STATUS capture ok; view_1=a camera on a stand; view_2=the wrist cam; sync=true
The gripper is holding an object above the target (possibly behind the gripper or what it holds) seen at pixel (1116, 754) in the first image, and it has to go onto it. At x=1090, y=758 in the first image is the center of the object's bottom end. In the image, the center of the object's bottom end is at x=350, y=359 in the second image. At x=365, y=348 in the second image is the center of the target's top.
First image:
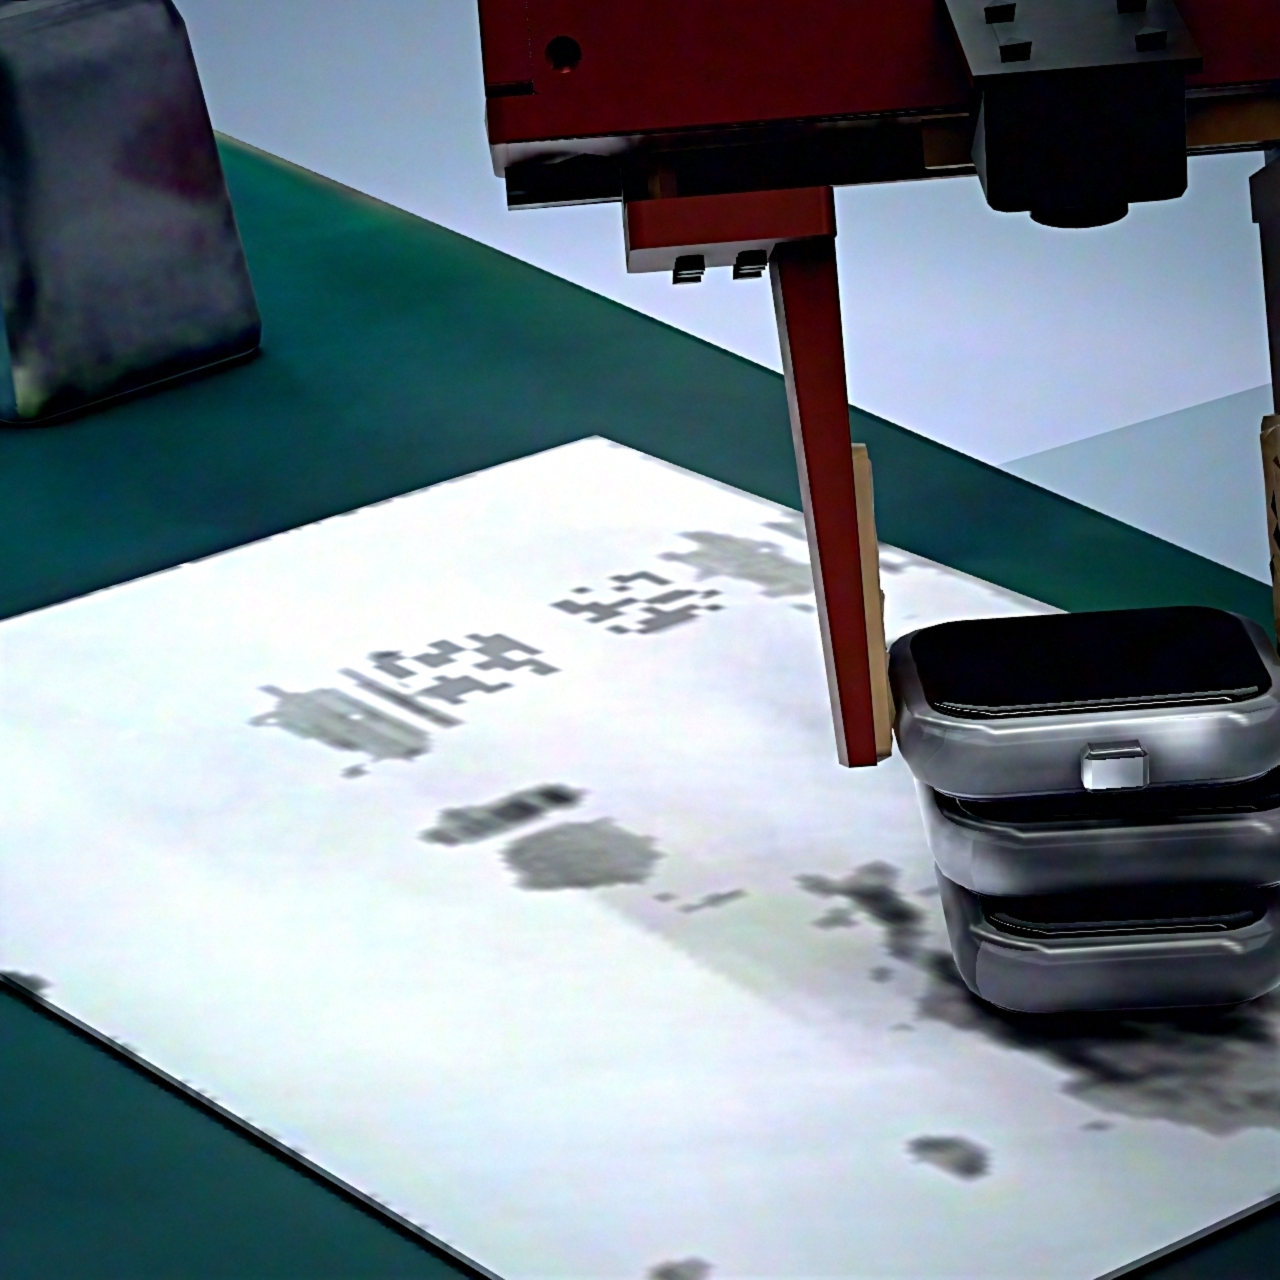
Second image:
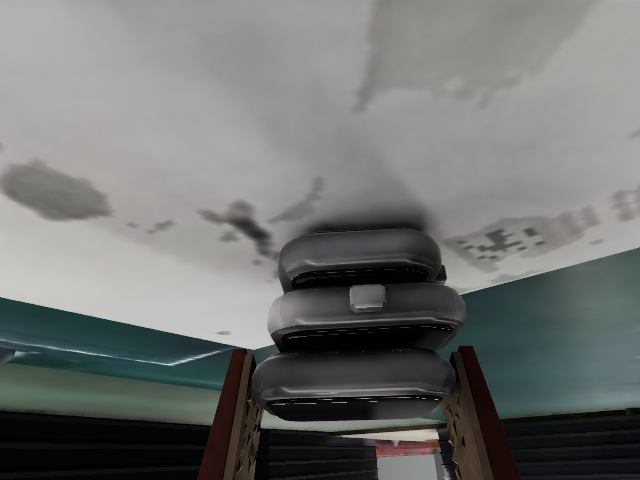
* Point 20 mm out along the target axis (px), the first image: x=1116, y=611
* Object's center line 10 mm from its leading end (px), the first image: x=1088, y=685
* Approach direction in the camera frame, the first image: [0.03, 0.93, 0.37]
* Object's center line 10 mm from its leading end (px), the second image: x=352, y=396
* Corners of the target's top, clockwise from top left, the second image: x=275, y=335, x=462, y=325, x=433, y=358, x=292, y=365
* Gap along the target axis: 1.8 mm
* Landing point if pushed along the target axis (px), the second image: x=350, y=353
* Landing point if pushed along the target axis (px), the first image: x=1090, y=770
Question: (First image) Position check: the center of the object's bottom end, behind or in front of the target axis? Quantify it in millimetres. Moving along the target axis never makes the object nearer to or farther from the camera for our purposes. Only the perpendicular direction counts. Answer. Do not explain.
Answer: In front, 5.5 mm
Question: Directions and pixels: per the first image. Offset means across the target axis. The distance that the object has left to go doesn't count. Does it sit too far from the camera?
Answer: No.
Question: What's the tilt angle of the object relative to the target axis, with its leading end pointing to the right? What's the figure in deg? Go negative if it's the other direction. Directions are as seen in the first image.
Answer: 1
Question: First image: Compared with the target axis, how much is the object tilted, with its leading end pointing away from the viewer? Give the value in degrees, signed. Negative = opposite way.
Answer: -2
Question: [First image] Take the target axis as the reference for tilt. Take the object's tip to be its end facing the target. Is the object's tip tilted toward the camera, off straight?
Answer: Yes.
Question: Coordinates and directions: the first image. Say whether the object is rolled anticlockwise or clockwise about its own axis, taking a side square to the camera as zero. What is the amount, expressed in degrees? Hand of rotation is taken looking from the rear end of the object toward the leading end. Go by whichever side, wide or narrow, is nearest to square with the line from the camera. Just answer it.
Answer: Anticlockwise, 7 deg
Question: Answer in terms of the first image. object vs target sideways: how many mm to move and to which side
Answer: 3.3 mm, right
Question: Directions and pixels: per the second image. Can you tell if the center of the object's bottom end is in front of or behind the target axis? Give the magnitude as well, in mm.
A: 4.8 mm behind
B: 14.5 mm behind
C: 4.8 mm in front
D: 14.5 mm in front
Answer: A
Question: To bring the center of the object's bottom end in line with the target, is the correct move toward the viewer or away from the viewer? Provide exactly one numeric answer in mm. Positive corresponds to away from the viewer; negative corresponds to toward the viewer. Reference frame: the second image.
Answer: -4.8
